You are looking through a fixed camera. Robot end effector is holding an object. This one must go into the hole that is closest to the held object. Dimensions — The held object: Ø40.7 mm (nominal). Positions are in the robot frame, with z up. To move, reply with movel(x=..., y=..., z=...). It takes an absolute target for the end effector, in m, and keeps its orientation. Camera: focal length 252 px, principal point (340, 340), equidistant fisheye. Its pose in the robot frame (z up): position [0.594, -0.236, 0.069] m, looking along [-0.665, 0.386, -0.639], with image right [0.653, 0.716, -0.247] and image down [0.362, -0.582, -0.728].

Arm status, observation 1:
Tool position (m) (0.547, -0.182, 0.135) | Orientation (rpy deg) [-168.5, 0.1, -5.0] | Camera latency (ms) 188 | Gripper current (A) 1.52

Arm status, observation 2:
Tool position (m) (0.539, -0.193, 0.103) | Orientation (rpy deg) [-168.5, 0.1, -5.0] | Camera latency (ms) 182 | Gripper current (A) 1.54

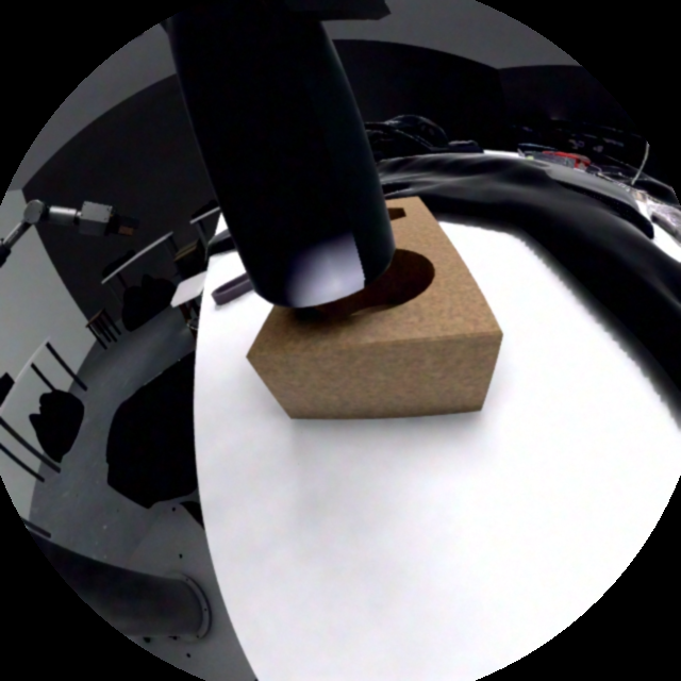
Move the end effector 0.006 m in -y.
movel(x=0.539, y=-0.199, z=0.103)

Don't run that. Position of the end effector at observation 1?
(0.547, -0.182, 0.135)

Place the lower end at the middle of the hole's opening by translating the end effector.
movel(x=0.541, y=-0.179, z=0.094)

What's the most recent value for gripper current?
1.54 A
